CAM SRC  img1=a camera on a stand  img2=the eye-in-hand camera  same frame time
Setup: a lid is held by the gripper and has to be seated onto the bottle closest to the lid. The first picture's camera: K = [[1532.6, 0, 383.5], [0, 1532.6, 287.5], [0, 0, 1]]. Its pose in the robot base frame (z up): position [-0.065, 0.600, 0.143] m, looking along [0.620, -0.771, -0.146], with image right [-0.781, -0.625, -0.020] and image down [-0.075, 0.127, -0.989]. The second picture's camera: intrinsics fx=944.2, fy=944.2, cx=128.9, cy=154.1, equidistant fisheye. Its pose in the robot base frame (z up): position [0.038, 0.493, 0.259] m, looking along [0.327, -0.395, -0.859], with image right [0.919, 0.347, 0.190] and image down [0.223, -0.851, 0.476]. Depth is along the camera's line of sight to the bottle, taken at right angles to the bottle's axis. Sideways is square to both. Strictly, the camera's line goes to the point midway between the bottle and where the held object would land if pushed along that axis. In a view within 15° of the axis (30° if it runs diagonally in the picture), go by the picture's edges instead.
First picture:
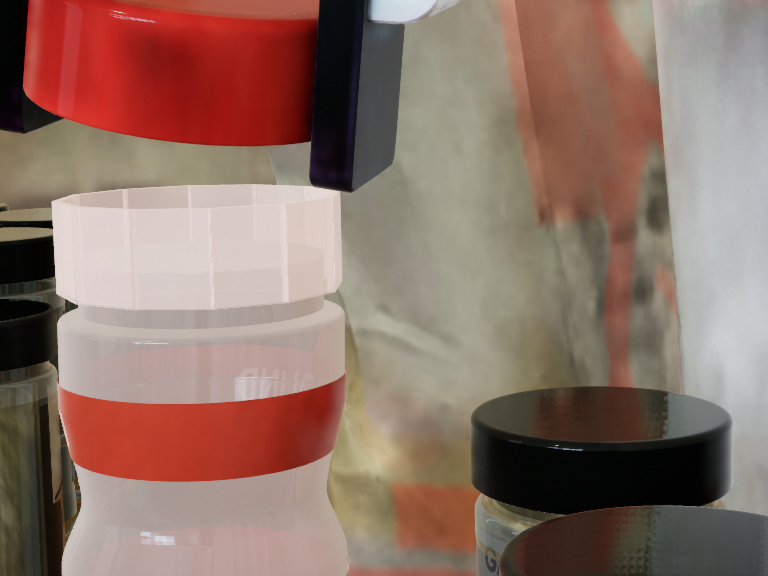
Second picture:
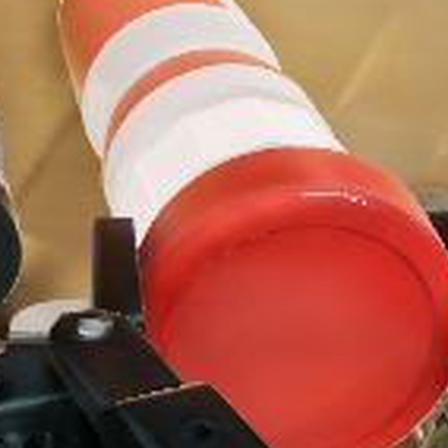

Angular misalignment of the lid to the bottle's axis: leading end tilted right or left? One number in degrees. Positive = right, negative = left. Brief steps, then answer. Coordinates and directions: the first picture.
Leading end at [191, 100]
10 mm back along its center line: [196, 40]
If it were straight, that would be at [189, 39]
The difference has a component of 7.3 px right
At about 6.11 px/mm, that's 7.3 / 6.11 = 1.2 mm
Its tail end leans asin(1.2 / 10) = 7° that way, so its leading end points left
Answer: -7

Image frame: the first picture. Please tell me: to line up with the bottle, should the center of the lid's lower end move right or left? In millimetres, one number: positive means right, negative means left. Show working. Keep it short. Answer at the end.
Leading end at [191, 100], bottle at [198, 196]
Gap along the axis ≈ 16.2 mm
Pushed straight on, it lands at [195, 197]
Its miss has a component of 3.2 px left
Scale that way ≈ 5.98 px/mm
Offset = 3.2 / 5.98 = 0.5 mm
Answer: 0.5

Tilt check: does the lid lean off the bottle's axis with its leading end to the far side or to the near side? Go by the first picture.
far side

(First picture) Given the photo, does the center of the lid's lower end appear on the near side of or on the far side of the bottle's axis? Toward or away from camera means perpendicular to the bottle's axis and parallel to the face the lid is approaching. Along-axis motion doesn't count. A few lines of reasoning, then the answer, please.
The first picture: leading end at [191, 100], bottle at [198, 196]
The second picture: leading end at [287, 292], bottle at [260, 249]
Let g be the gap along the axis, d the offset away from the first picture's camera, and s the offset to the right in the first picture
s ≈ -0.5 mm
In the first picture it looks 15.9 mm out along the axis: 1.0 g + 0.08 d = 15.9
In the second picture it looks 8.8 mm out along the axis: 0.64 g + 0.77 d - 0.03 s = 8.8
Solving: g = 16.1 mm, d = -1.9 mm
Answer: near side
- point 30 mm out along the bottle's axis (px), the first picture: [191, 16]
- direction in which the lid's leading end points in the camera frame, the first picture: [-0.13, 0.93, 0.35]
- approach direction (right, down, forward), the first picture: [0.02, 0.99, 0.15]
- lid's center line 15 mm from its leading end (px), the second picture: [299, 337]
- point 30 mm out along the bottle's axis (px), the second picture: [314, 351]
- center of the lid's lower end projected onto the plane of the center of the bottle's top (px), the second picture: [259, 241]
